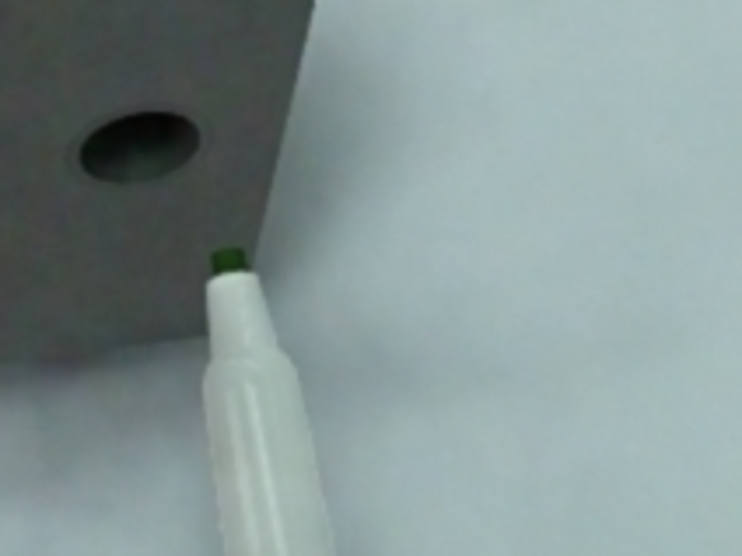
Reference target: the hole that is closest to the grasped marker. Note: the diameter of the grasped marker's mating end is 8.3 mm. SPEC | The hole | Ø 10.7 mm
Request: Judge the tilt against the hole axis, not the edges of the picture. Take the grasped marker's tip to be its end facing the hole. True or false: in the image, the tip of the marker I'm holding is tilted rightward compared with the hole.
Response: True
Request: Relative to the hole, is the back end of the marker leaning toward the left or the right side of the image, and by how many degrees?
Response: Toward the left side, 3.4 degrees
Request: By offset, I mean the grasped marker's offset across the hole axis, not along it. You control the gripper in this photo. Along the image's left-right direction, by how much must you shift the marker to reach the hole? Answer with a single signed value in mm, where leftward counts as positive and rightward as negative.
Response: +5.1 mm
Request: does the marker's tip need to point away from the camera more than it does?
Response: yes
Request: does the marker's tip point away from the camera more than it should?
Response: no
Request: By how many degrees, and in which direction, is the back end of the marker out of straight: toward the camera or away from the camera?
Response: 7.3°, away from the camera
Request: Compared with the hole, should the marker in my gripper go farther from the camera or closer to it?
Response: It should go farther from the camera.
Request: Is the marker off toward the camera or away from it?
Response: toward
